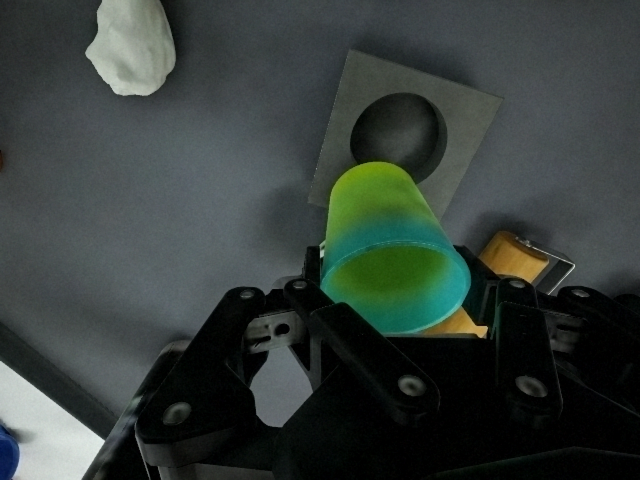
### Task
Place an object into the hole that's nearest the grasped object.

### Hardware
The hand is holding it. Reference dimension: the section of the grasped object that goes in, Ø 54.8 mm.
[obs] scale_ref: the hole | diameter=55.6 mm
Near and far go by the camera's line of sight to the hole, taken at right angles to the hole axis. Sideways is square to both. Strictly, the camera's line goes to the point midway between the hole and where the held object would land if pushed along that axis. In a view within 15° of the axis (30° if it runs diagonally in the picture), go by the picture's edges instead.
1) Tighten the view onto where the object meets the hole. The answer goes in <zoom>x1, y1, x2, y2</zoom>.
<zoom>210, 60, 530, 380</zoom>
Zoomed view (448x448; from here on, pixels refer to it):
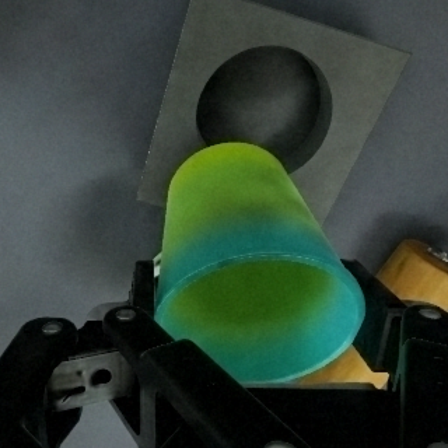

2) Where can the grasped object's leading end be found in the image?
[227, 193]

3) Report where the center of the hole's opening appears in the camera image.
[263, 118]

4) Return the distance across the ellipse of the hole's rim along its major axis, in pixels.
143

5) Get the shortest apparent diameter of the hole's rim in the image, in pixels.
129

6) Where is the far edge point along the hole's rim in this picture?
[281, 177]

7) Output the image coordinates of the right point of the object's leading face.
[285, 173]

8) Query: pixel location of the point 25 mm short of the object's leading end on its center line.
[234, 229]

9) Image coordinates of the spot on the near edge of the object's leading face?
[208, 145]

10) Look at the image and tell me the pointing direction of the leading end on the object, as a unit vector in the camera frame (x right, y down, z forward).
[0.00, -0.67, 0.74]

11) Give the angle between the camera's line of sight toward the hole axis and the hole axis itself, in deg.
16

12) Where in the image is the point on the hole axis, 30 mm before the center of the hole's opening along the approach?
[274, 138]

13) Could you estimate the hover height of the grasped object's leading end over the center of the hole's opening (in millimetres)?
7.1

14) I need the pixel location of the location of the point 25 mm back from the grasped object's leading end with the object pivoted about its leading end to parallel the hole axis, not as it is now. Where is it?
[231, 217]

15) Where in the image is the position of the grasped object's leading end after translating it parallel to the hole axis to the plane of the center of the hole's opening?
[225, 187]

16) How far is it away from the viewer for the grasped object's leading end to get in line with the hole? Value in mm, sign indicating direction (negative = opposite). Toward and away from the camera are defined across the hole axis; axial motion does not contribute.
-23.2

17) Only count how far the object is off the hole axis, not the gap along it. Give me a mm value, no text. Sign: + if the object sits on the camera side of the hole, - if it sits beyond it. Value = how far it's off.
-23.2

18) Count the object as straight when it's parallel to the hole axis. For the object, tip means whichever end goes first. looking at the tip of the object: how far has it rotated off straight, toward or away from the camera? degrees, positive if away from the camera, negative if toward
-13°

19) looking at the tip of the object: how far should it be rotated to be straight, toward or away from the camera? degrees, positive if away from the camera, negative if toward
+13°

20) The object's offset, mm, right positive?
-23.8 mm

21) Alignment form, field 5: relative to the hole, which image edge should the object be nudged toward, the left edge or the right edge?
Right edge
